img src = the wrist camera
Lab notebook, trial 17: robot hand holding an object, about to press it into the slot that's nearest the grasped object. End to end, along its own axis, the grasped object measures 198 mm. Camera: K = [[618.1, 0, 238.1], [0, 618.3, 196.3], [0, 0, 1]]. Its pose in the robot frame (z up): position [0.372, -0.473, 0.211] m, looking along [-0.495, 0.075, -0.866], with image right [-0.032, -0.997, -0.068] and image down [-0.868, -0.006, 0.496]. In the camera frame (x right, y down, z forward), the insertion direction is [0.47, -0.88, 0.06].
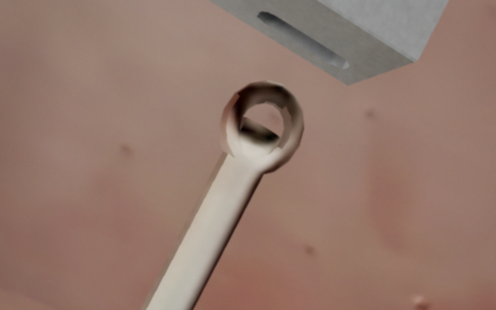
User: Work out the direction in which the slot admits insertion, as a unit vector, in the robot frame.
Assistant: [0.72, -0.45, -0.52]

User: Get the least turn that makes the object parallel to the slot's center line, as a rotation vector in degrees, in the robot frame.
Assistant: [0, 1, 0]

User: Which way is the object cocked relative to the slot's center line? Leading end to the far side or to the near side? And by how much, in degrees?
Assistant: Near side, 1 degree

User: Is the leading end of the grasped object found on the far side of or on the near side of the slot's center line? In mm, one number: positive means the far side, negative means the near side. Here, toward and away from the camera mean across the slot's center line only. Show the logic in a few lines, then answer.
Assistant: Leading end at (284, 84), slot at (303, 40)
Gap along the axis ≈ 8.2 mm
Pushed straight in, it lands at (296, 61)
Its miss has a component of 22.0 px to the far side
Scale that way ≈ 1.08 px/mm
Offset = 22.0 / 1.08 = 20.4 mm
So: 20.4

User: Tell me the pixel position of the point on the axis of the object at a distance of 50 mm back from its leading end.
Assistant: (207, 228)

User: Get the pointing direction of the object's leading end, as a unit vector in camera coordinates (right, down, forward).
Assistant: [0.47, -0.88, 0.05]
